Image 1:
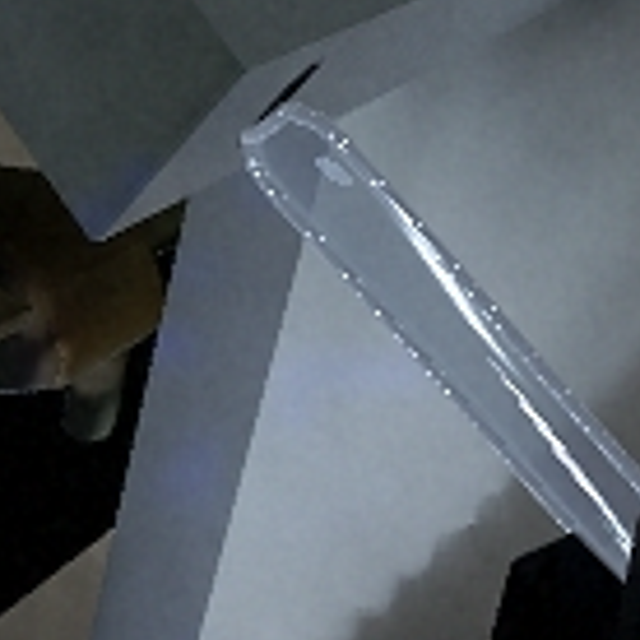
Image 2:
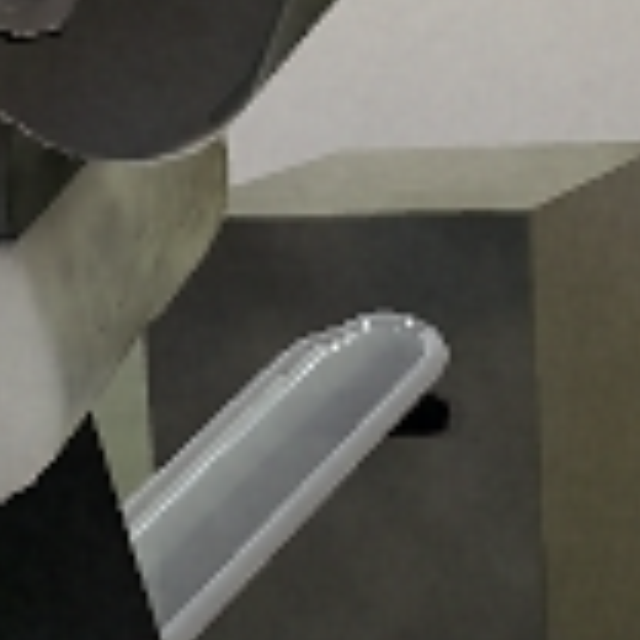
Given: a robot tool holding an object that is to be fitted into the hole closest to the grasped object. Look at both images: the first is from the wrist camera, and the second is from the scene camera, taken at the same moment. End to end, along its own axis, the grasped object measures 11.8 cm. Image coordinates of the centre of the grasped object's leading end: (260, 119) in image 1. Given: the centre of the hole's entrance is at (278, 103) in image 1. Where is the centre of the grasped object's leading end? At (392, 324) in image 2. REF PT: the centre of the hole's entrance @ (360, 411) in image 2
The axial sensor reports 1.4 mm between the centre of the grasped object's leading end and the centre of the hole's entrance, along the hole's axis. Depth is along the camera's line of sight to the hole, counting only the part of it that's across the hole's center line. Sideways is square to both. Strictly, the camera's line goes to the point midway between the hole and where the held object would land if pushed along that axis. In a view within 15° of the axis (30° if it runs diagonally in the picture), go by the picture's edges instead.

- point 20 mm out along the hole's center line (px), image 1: (420, 290)
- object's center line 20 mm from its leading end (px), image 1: (419, 296)
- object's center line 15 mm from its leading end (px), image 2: (281, 438)
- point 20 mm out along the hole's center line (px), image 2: (254, 475)
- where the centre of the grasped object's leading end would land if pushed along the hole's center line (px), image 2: (399, 320)
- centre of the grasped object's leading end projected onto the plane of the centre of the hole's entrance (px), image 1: (250, 105)
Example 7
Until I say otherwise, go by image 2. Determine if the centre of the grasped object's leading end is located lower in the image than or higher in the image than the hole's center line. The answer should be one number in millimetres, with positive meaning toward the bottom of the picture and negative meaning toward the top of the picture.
-3.6
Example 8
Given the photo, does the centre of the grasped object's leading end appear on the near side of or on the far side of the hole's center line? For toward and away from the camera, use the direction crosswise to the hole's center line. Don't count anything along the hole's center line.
near side
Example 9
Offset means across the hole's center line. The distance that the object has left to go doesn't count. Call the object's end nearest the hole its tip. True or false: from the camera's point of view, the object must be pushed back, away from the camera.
True
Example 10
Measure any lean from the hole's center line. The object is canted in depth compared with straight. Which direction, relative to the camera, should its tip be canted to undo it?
Away from the camera
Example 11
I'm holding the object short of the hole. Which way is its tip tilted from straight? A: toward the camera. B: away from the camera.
A
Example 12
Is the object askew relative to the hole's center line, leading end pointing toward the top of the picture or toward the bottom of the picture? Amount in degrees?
9.9° up
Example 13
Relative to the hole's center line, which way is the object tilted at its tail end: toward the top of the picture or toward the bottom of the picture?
down
